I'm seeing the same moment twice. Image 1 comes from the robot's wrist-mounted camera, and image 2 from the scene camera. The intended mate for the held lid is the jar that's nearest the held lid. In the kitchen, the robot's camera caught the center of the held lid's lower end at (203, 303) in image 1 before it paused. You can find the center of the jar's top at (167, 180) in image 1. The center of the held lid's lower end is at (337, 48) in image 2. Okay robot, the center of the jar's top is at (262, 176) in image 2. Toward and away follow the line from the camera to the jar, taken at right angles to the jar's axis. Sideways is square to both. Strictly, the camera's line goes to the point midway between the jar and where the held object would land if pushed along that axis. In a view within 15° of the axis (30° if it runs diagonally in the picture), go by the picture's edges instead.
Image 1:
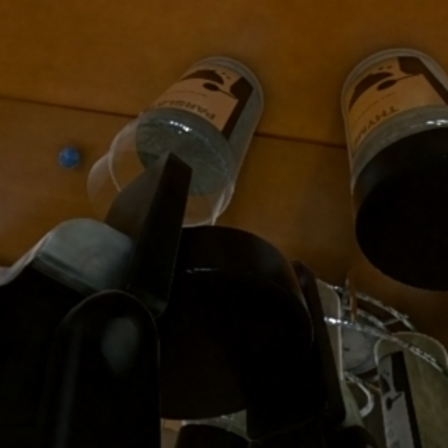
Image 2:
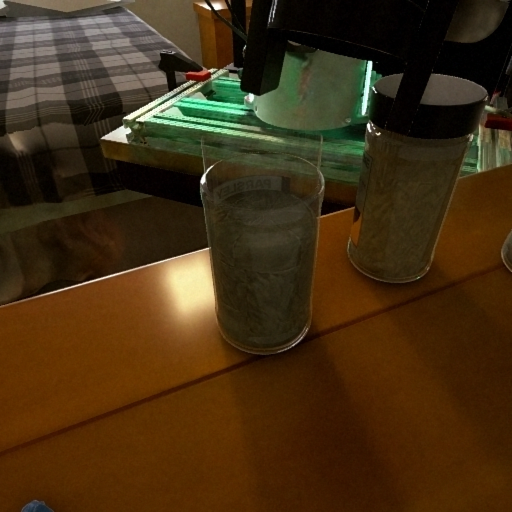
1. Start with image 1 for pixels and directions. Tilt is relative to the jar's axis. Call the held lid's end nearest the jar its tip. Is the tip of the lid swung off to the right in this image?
No.
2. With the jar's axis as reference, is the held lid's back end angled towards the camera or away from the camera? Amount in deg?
Towards, 14°
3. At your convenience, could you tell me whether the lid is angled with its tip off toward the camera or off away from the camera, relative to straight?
Away
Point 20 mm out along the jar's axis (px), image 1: (139, 220)
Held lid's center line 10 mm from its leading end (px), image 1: (204, 344)
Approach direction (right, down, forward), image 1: [0.21, -0.51, 0.83]
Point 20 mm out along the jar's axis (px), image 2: (261, 120)
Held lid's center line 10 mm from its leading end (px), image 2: (348, 10)
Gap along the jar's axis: 38.7 mm
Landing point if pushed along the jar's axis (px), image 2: (326, 165)
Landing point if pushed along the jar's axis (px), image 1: (238, 198)
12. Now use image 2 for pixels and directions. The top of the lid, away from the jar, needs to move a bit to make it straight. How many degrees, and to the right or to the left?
12° to the left
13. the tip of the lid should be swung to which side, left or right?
right
